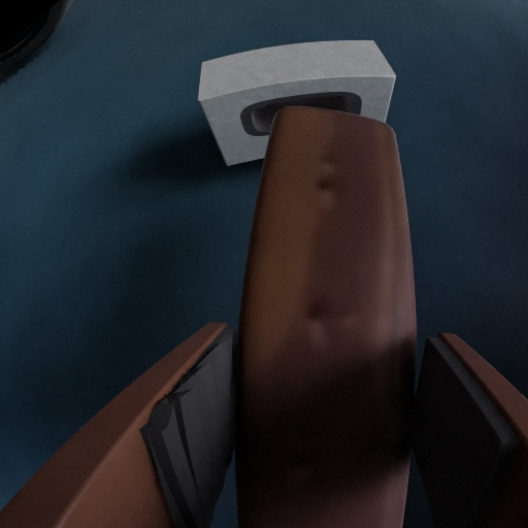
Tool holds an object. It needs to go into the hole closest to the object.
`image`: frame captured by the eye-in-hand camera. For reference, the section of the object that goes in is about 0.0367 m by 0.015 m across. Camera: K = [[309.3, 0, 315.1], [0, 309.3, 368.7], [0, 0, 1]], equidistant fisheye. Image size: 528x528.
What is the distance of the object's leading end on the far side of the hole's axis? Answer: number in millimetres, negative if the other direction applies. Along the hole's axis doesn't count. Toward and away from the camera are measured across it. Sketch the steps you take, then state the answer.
Leading end at [334, 121], hole at [301, 113]
Gap along the axis ≈ 26.2 mm
Pushed straight in, it lands at [319, 77]
Its miss has a component of 30.9 px nearer to the camera
Scale that way ≈ 1.94 px/mm
Offset = 30.9 / 1.94 = 15.9 mm
Answer: -15.9
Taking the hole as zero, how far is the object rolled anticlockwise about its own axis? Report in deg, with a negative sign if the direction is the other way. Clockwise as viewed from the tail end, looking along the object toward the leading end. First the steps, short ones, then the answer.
Across its leading end, its midline runs from [279, 114] to [385, 132]
Matched to the hole, that would run from [279, 121] to [388, 126]
So it's rolled about 11° clockwise
Answer: -11
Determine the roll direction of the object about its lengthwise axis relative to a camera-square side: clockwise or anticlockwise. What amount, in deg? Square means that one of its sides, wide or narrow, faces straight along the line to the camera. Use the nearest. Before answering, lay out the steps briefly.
Across its leading end, its midline runs from [279, 114] to [385, 132]
Square to the camera, that would run from [279, 122] to [388, 125]
So it's rolled about 13° clockwise
Answer: 13 degrees clockwise
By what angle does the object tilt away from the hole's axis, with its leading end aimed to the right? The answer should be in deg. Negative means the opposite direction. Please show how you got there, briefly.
Leading end at [334, 121]
50 mm back along its center line: [330, 270]
If it were straight, that would be at [373, 267]
The difference has a component of 42.4 px to the left
At about 4.25 px/mm, that's 42.4 / 4.25 = 10.0 mm
Its tail end leans asin(10.0 / 50) = 12° that way, so its leading end points to the right
Answer: +12
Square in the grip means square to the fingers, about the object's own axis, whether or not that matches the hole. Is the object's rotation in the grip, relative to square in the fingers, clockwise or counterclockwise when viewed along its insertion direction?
Clockwise
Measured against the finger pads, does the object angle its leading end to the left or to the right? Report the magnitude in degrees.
0 degrees
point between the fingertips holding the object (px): [330, 384]
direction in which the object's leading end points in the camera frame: [0.04, -1.00, 0.01]
